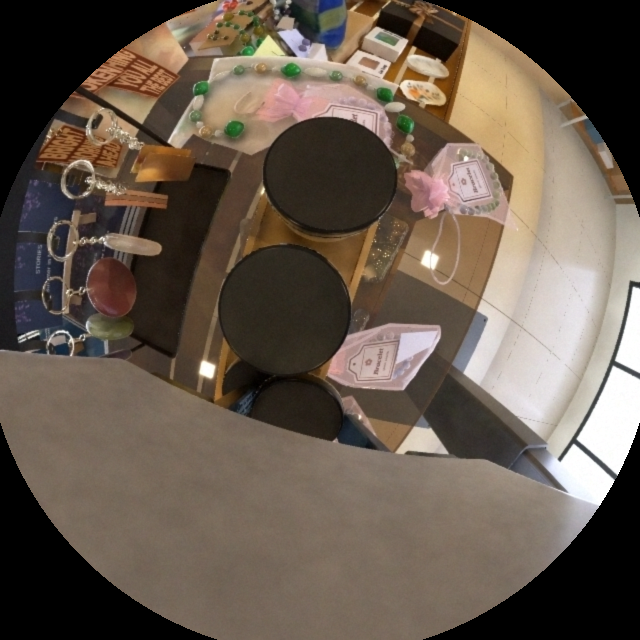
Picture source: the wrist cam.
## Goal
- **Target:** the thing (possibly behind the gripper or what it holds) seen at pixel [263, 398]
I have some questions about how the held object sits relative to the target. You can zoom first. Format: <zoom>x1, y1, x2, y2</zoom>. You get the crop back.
<zoom>170, 290, 420, 540</zoom>
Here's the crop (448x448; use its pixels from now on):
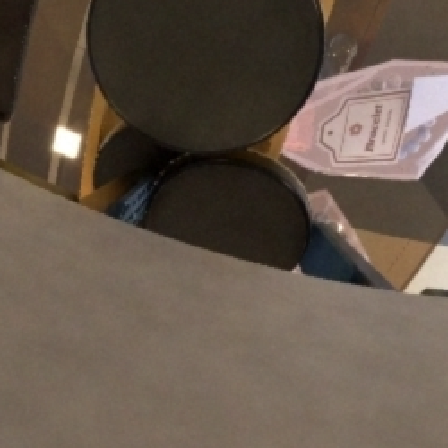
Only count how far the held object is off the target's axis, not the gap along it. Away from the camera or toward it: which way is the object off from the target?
away
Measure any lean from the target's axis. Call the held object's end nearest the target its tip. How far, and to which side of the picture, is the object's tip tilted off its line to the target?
4° to the right
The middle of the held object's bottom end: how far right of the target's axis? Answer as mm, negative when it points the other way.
+26.5
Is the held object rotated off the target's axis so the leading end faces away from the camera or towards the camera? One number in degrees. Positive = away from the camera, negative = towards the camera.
+1
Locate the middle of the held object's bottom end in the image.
(229, 219)
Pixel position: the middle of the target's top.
(167, 194)
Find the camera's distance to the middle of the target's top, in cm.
17.4 cm
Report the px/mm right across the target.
2.4
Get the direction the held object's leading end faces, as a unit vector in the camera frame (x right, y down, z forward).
[0.01, -0.20, 0.98]
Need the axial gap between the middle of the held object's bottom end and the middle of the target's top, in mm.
4.1 mm
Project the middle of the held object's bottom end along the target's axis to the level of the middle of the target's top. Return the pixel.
(229, 213)
